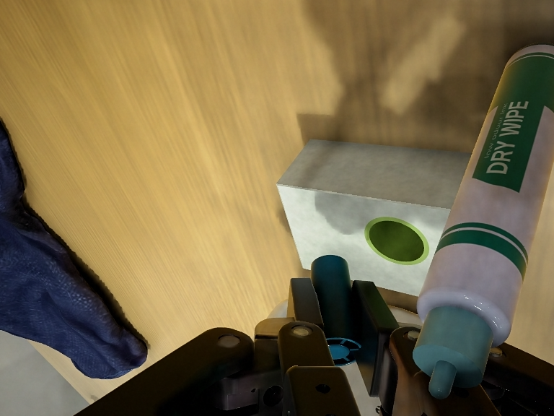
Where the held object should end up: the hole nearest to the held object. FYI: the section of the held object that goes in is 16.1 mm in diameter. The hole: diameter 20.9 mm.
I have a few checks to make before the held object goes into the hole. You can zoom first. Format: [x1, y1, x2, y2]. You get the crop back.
[160, 96, 480, 416]
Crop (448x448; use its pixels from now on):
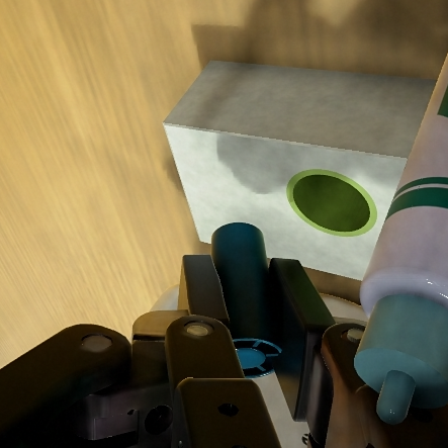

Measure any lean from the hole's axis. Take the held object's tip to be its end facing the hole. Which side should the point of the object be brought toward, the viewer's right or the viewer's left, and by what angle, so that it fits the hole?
The viewer's right, 26°

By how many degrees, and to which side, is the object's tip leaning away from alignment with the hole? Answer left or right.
26 degrees, left

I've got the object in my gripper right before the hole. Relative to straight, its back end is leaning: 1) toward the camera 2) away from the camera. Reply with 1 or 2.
1

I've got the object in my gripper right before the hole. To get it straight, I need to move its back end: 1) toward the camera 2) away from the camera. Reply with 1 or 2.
2

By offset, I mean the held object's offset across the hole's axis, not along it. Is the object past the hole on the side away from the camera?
Yes

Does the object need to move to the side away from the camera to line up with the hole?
No
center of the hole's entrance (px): (330, 204)
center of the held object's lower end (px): (237, 238)
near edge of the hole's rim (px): (344, 181)
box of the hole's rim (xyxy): [293, 174, 370, 231]
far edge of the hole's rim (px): (317, 224)
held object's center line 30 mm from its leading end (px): (243, 338)
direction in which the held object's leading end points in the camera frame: [0.03, -0.70, 0.72]
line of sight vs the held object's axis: 51°

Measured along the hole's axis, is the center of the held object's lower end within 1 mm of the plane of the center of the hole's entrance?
no
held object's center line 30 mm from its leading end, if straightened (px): (185, 328)
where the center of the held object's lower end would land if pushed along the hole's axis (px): (262, 194)
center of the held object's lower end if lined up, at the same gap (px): (307, 251)
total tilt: 27°
